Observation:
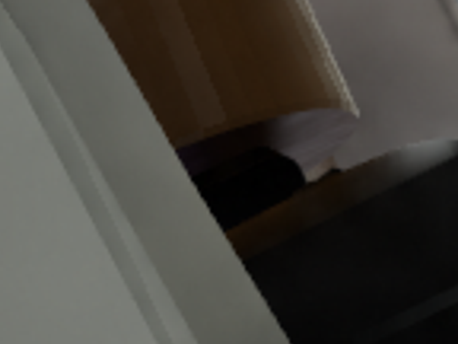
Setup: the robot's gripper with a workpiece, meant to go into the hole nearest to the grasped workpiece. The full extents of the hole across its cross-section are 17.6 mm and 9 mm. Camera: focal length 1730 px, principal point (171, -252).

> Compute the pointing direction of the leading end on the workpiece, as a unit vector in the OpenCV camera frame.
[-0.40, -0.84, 0.38]
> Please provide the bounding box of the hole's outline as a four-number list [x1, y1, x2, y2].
[58, 143, 289, 250]
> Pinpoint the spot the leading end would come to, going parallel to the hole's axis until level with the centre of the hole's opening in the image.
(216, 176)
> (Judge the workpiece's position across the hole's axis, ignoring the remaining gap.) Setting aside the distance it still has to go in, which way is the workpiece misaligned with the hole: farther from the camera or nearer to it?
Nearer
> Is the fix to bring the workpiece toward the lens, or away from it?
Away from the lens, 1.9 mm.
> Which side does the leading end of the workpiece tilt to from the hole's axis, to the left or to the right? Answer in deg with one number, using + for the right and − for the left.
-1
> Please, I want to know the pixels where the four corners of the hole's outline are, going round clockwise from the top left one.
(58, 242), (261, 143), (289, 157), (97, 250)
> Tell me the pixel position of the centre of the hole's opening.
(176, 198)
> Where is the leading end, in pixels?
(219, 183)
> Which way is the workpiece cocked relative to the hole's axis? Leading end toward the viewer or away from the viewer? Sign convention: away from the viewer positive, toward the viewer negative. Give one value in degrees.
-3
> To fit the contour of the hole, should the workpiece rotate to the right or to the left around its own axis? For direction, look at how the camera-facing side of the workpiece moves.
Left
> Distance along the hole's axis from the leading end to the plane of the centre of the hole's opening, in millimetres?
0.6 mm
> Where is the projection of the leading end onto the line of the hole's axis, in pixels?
(179, 205)
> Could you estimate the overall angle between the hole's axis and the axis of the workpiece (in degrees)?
3
